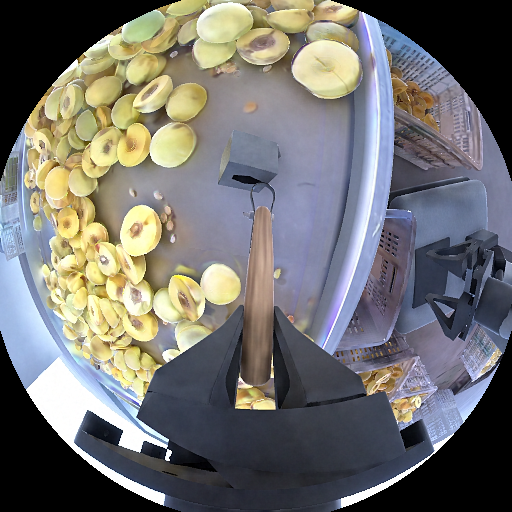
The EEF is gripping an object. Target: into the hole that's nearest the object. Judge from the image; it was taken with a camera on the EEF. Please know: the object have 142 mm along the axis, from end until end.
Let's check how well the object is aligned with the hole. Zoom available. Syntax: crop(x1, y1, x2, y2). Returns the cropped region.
crop(200, 140, 330, 270)
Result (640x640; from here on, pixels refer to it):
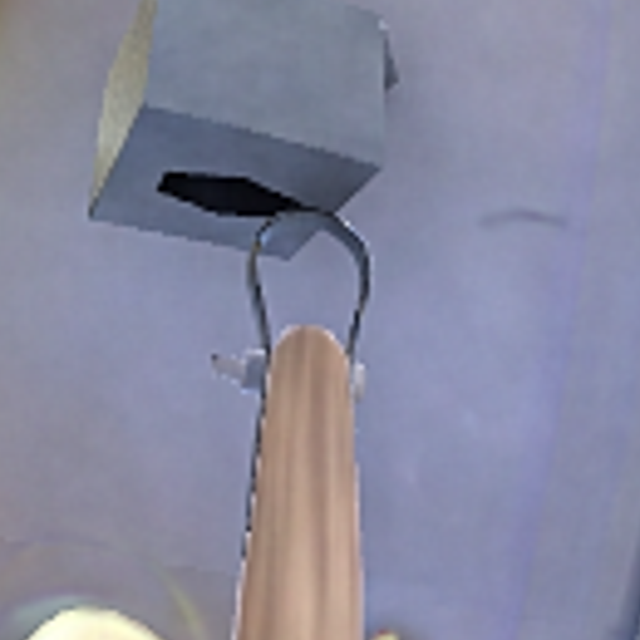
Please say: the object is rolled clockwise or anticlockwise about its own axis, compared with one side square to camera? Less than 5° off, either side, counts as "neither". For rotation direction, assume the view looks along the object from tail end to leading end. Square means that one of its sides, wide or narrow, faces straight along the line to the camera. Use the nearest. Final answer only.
clockwise
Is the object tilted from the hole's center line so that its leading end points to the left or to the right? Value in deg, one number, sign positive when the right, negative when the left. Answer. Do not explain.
+0.9
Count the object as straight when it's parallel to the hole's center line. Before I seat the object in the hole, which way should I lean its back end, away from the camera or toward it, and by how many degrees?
Away from the camera, by 7.5 degrees.
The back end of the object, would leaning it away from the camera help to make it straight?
Yes
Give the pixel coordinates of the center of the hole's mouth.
(229, 196)
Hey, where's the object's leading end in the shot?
(311, 214)
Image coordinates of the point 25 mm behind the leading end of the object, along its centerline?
(307, 347)
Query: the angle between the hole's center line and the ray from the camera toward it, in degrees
58.1
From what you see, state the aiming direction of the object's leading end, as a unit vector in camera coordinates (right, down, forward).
[0.04, -0.96, 0.27]
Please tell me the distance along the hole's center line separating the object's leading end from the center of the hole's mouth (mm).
3
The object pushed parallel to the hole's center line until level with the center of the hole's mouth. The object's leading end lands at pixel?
(311, 198)
